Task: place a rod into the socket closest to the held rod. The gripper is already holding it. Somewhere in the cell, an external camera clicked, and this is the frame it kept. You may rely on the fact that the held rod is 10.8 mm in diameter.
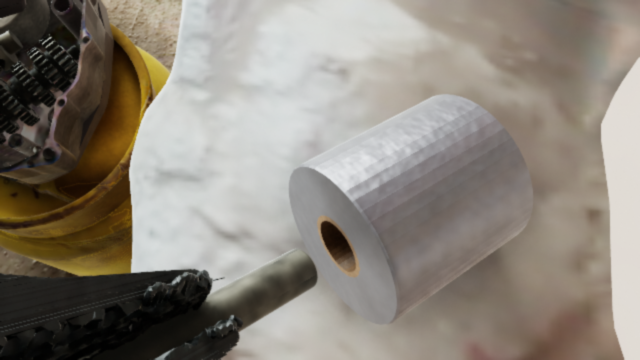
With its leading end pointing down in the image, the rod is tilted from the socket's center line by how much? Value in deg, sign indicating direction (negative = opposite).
1
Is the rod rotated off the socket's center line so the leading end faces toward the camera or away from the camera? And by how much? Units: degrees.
14 deg away
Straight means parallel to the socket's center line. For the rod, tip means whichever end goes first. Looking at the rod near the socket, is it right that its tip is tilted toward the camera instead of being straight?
No
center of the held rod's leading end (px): [304, 267]
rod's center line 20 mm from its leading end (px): [240, 303]
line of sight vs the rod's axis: 59 deg
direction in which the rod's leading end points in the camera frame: [0.73, -0.33, 0.60]
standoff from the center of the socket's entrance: 11 mm
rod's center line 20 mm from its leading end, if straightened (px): [236, 308]
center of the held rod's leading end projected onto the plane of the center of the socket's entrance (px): [338, 246]
